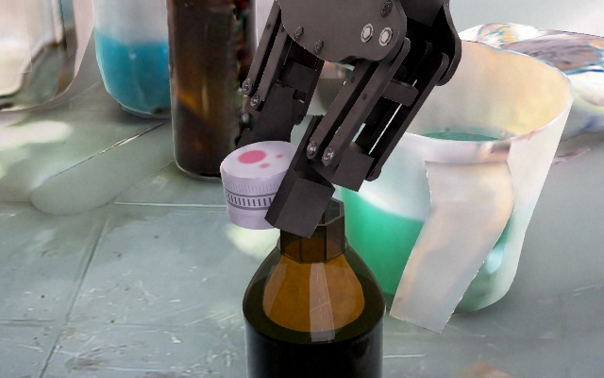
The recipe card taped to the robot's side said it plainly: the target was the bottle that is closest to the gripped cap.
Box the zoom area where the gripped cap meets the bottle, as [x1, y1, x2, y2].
[160, 108, 430, 378]
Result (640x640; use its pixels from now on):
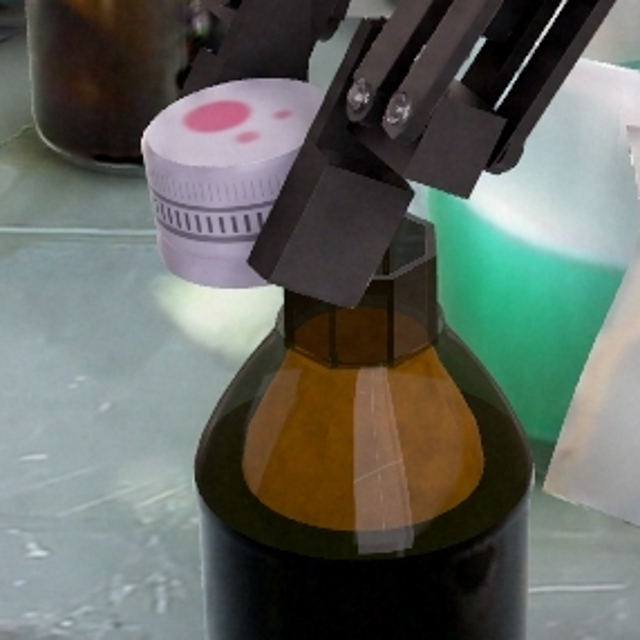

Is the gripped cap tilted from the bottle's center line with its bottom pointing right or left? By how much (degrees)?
7.5 deg right

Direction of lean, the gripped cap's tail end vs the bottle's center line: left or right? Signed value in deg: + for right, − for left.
-7.5

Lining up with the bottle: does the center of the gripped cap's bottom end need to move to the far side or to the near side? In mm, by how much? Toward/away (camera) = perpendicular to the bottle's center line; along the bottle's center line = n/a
4.9 mm to the far side
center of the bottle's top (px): (359, 240)
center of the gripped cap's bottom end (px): (262, 237)
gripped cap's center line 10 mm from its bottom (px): (250, 175)
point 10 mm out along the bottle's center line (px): (358, 179)
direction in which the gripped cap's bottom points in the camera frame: [0.15, 0.88, 0.46]
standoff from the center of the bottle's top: 3.8 mm
